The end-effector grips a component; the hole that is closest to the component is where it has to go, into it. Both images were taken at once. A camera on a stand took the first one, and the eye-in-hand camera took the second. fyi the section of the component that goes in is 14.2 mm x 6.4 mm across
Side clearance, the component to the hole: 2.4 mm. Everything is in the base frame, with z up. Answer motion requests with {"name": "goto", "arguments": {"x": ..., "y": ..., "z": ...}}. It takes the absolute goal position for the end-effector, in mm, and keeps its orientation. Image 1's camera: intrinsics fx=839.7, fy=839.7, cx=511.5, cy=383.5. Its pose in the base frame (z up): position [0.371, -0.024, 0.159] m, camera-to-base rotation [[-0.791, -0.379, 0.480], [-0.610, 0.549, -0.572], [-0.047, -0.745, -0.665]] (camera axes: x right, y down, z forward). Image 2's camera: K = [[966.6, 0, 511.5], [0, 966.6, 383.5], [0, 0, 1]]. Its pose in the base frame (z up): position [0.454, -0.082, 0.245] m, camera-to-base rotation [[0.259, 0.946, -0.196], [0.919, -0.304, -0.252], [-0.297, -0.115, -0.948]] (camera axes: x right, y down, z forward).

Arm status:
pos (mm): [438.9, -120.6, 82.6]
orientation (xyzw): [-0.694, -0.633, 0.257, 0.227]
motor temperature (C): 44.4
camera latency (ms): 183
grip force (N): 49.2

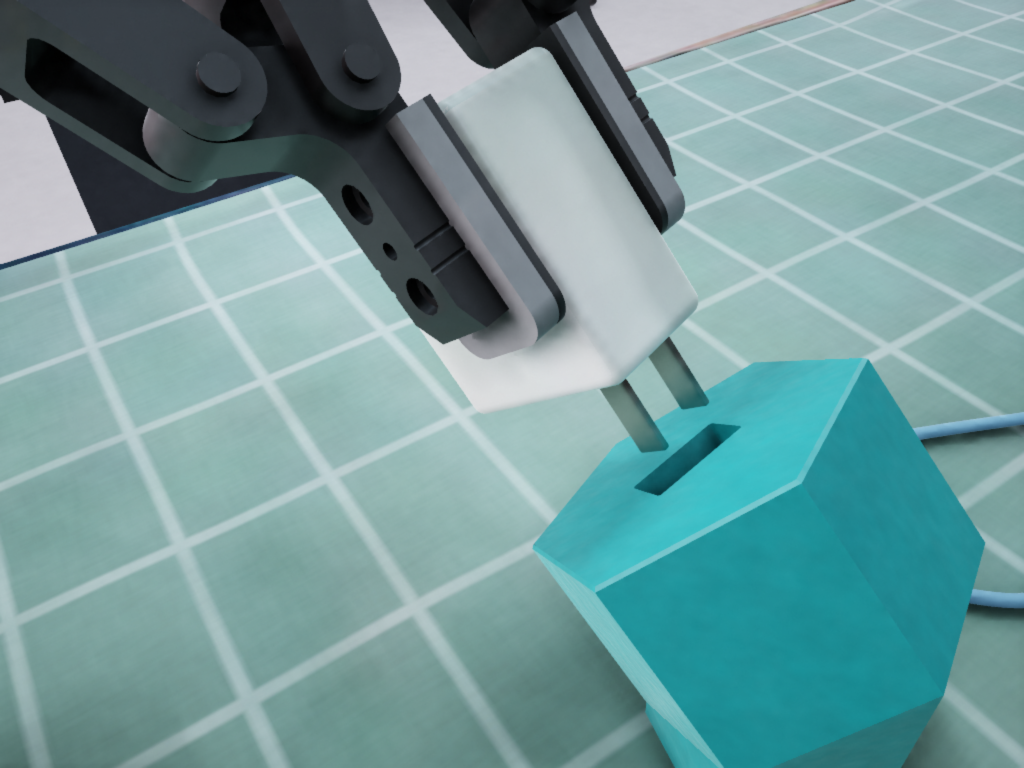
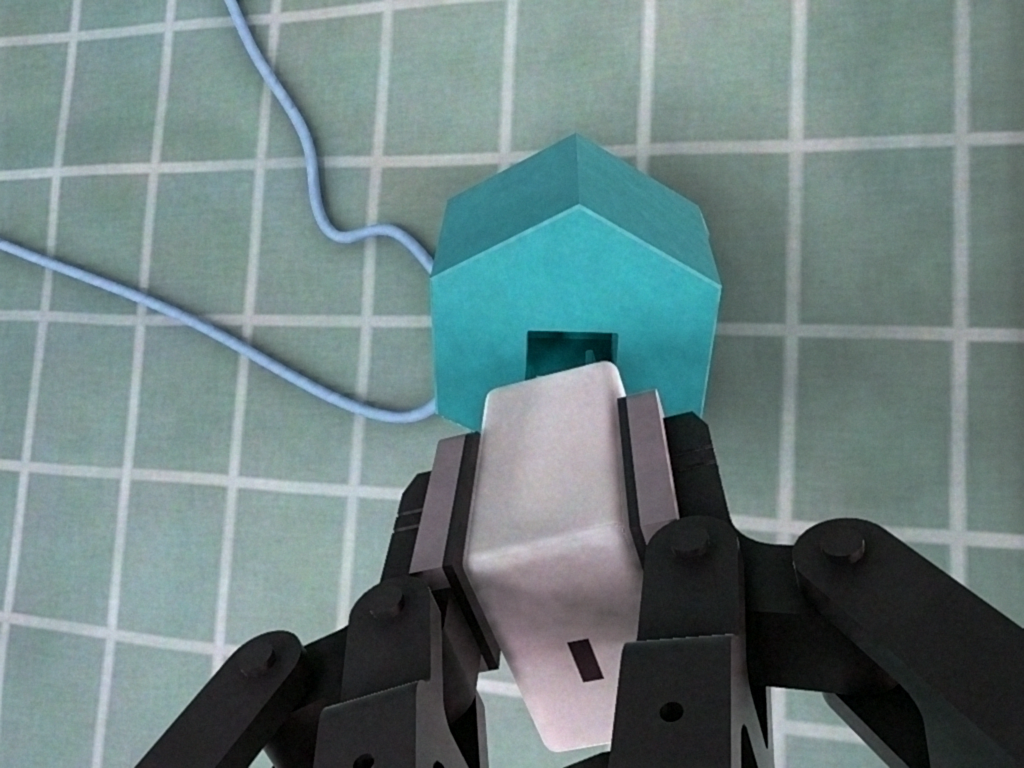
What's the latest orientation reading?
[-0.694, -0.633, 0.257, 0.227]
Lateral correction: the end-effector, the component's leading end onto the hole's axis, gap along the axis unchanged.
{"name": "goto", "arguments": {"x": 439.1, "y": -118.8, "z": 82.4}}
